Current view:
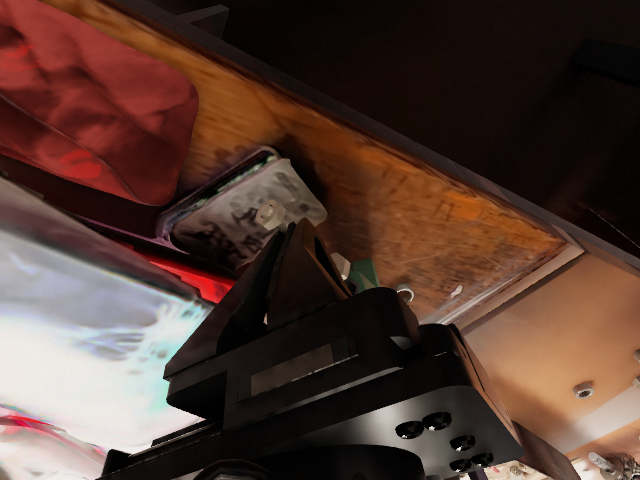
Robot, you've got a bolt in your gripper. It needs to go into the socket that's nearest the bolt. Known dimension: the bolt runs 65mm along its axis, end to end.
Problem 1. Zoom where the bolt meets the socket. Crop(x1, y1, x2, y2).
crop(260, 200, 390, 330)
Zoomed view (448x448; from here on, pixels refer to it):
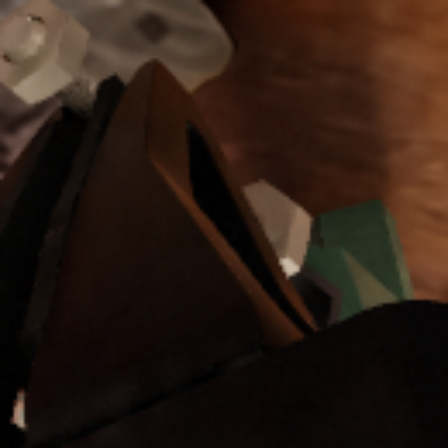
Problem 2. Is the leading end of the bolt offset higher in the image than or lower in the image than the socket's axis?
higher
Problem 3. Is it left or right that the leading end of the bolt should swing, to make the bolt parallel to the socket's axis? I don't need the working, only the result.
left
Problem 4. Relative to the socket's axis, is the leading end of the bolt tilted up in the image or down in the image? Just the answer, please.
down
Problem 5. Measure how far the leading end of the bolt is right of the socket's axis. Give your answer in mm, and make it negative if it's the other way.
6.0
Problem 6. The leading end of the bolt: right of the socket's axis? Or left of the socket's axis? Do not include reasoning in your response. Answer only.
right
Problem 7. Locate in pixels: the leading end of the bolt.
[267, 243]
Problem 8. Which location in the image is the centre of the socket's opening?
[285, 319]
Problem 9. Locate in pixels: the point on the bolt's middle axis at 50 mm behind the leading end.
[89, 94]
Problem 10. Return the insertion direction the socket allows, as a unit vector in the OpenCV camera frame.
[0.43, 0.39, 0.82]
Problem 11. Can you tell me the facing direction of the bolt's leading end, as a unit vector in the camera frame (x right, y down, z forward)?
[0.49, 0.44, 0.75]
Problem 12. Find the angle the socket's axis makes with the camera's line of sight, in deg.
27.5°
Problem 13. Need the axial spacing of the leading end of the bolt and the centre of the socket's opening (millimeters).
21.9 mm
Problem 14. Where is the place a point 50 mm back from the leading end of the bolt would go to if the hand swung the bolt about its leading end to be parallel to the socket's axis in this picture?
[111, 117]
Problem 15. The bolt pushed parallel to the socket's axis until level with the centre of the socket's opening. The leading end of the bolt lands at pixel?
[317, 283]
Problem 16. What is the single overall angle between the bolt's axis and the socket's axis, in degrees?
6.2°
